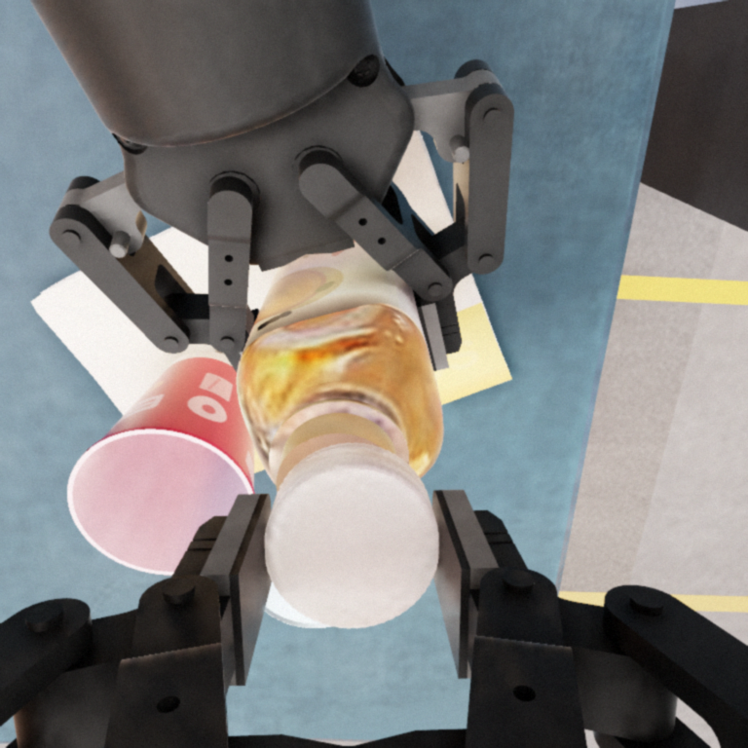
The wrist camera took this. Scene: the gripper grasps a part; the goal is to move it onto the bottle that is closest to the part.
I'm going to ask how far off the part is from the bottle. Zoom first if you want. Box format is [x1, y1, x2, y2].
[210, 370, 500, 660]
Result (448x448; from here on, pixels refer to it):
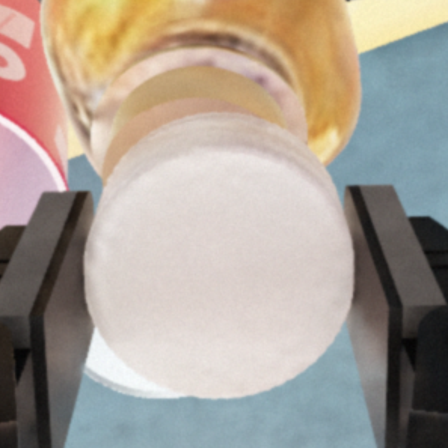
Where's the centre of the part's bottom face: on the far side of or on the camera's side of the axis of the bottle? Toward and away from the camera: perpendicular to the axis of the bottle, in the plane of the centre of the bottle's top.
Far side
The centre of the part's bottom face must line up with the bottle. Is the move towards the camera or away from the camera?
Towards
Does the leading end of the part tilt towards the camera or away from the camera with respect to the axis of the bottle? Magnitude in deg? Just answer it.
16° away
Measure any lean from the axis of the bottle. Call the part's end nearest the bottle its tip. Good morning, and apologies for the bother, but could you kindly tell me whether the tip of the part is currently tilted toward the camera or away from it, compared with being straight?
Away
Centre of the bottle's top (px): (198, 179)
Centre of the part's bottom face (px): (220, 228)
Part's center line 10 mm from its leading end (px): (219, 257)
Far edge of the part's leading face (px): (214, 339)
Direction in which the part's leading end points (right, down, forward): [-0.03, -0.20, 0.98]
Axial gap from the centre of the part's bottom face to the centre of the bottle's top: 10 mm
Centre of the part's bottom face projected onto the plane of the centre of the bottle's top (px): (221, 187)
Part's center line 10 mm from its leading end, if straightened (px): (218, 273)
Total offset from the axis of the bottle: 4 mm
